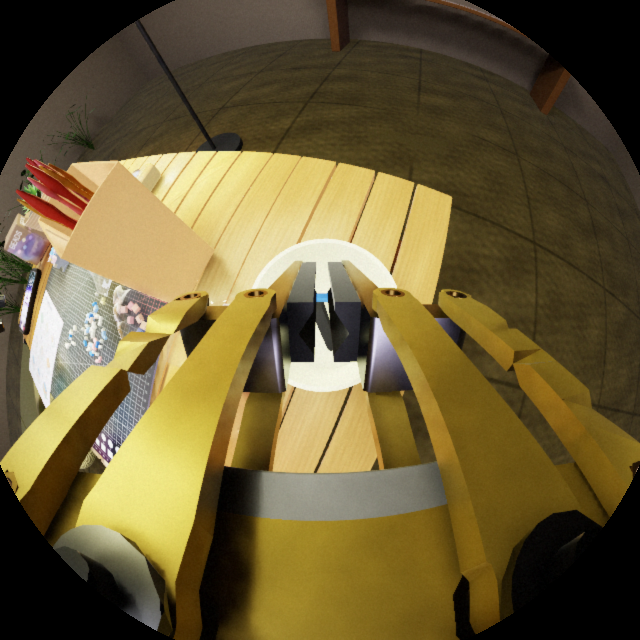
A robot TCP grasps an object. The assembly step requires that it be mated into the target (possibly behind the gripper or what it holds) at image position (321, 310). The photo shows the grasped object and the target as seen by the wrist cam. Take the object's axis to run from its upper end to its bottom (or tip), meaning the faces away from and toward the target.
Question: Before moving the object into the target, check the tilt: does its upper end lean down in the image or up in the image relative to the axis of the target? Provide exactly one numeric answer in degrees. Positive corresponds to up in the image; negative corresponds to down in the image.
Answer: 0
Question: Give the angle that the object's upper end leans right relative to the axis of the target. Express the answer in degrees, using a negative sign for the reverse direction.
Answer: 6
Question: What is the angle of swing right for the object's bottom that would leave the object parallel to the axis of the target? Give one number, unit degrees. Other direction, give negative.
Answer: 6
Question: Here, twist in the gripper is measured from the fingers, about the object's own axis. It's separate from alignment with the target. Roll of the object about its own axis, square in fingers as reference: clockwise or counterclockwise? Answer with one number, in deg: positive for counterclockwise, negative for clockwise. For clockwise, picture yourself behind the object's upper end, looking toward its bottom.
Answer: -1
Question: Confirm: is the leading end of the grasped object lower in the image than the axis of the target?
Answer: no
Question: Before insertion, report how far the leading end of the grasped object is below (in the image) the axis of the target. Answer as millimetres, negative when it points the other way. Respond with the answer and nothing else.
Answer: -5
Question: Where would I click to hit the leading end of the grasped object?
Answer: [322, 298]
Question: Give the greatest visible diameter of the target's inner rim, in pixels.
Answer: 146 px
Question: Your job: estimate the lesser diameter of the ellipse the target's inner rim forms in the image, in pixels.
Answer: 142 px
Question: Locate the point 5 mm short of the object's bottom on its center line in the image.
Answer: [322, 296]
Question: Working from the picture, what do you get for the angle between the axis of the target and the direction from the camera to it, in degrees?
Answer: 14°
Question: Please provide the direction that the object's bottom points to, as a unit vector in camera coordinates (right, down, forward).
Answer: [0.01, 0.18, 0.98]
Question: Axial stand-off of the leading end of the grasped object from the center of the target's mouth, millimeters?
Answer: Unclear when looking along the axis: probably 0 to 10 mm. A side view would help.
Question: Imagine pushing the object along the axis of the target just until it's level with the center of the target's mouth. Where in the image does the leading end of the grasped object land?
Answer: [323, 301]
